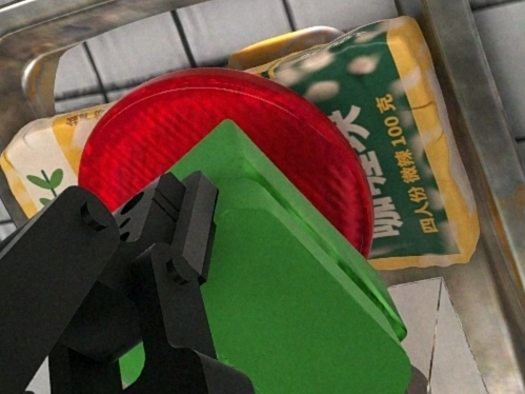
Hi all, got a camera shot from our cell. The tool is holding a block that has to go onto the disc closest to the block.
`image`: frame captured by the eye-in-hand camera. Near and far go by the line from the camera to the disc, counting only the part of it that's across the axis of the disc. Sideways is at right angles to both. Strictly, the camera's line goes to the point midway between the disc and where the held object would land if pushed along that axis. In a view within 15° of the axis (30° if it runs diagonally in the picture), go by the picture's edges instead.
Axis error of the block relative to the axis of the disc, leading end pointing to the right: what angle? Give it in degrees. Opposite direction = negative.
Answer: -15
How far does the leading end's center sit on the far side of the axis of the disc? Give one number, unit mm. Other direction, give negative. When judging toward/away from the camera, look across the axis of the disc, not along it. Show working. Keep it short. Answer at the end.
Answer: Leading end at (221,273), disc at (214,219)
Gap along the axis ≈ 35.3 mm
Pushed straight on, it lands at (256,205)
Its miss has a component of 32.6 px nearer to the camera
Scale that way ≈ 2.56 px/mm
Offset = 32.6 / 2.56 = 12.7 mm
So: -12.7
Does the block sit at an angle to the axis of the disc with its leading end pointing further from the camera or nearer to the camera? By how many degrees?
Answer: 22° further
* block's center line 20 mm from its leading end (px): (227,306)
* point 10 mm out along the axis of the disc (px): (204,236)
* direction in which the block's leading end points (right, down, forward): [-0.17, -0.21, 0.96]
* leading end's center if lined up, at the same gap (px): (174,287)
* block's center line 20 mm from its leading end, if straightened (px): (196,320)
